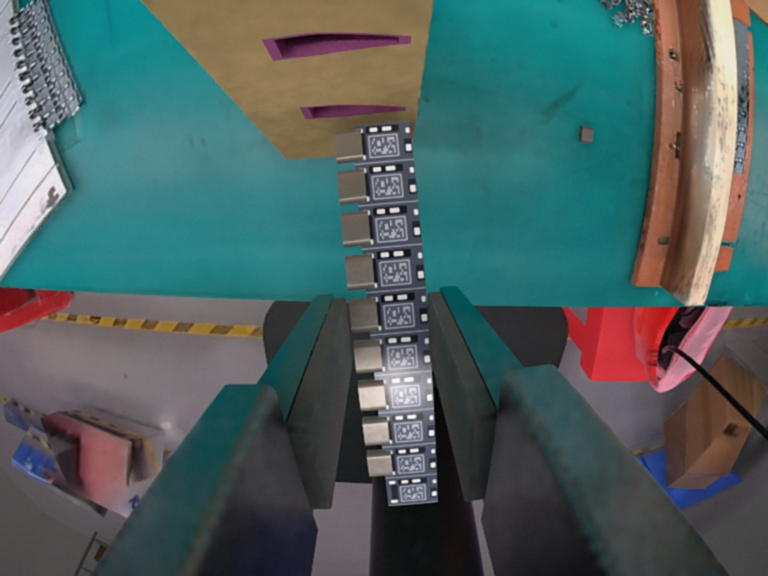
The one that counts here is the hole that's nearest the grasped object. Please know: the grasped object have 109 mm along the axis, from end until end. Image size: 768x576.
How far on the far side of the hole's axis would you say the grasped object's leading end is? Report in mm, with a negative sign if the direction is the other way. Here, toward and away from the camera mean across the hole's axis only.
-0.6
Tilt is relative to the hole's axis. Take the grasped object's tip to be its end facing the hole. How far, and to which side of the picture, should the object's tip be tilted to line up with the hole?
5.3° to the right
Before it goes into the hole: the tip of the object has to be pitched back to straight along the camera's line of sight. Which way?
Away from the lens
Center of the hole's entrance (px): (353,110)
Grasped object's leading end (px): (371,124)
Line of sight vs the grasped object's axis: 68.4°
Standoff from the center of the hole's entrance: 4.6 mm
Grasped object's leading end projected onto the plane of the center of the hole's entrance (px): (371,109)
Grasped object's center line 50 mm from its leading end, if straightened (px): (373,318)
